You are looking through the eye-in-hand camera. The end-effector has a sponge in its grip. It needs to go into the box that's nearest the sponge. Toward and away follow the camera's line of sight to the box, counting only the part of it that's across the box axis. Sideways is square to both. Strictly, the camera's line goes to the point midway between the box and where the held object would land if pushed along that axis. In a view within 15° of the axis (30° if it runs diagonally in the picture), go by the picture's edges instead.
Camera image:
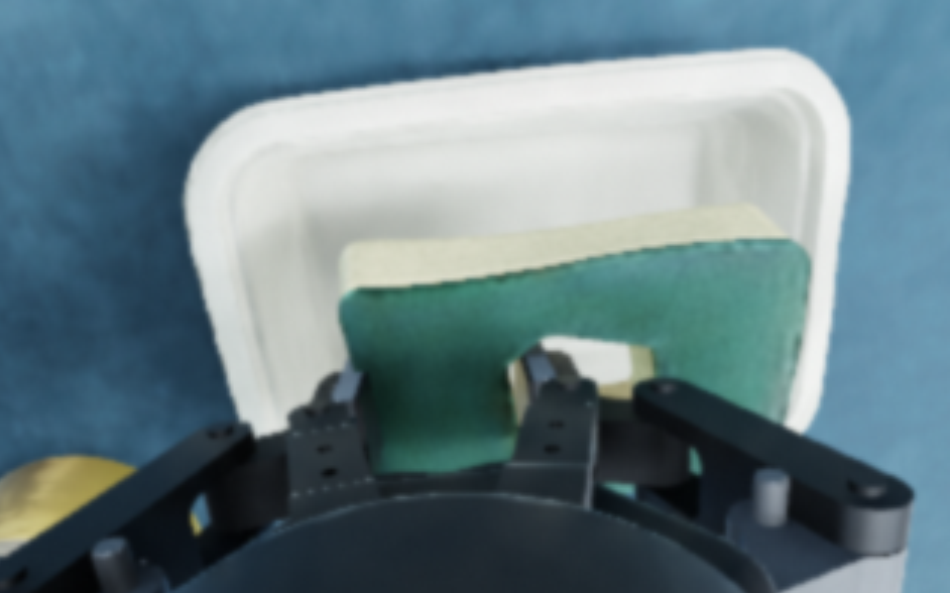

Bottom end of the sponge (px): (553, 344)
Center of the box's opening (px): (539, 309)
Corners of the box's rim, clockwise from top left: (199, 141), (836, 79), (794, 436), (288, 504)
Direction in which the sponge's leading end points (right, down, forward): [-0.08, -0.54, 0.84]
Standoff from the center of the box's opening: 12.6 mm
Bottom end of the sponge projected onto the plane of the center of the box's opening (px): (545, 328)
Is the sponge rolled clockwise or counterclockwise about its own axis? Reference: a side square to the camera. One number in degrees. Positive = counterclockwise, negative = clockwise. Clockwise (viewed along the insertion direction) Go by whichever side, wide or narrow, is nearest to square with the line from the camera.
-13
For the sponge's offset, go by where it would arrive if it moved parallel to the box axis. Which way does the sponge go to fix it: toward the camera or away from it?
Toward the camera, 6.2 mm.
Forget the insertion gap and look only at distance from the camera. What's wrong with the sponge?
Too far from the camera.
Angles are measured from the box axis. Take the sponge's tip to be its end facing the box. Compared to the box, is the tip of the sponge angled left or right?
Right.
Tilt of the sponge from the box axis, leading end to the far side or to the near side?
Near side
